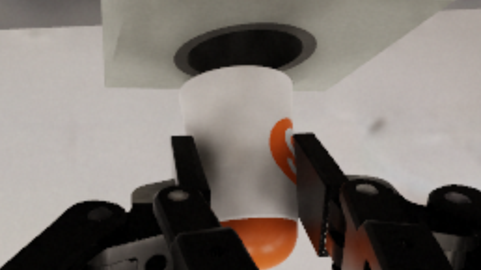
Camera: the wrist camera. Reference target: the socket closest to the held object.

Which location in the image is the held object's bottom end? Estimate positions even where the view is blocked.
[235, 91]

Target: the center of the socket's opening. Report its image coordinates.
[244, 55]

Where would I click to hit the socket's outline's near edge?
[242, 30]

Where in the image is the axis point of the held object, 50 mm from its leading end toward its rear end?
[249, 246]

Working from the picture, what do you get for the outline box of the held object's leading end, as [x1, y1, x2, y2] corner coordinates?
[178, 65, 292, 113]

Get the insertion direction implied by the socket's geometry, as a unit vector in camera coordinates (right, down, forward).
[-0.07, -0.97, 0.22]

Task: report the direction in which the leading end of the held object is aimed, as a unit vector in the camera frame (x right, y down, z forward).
[-0.05, -0.95, 0.31]

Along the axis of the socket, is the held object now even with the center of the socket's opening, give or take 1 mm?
no

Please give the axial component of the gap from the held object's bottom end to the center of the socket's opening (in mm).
11.4 mm

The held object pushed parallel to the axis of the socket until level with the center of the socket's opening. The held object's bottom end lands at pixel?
[231, 58]

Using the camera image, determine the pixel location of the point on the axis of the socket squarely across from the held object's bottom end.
[247, 88]

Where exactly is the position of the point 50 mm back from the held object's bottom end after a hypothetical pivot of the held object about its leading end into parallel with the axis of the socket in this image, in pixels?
[249, 247]

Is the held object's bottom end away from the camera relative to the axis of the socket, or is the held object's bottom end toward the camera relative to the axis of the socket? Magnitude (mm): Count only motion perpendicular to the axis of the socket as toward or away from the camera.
away, 1.6 mm

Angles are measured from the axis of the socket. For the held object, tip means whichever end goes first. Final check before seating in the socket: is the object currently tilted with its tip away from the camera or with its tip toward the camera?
It is tilted with its tip 5° away from the camera.

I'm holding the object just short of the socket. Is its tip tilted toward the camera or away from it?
Away from the camera.

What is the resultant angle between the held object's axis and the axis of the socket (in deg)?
5 degrees
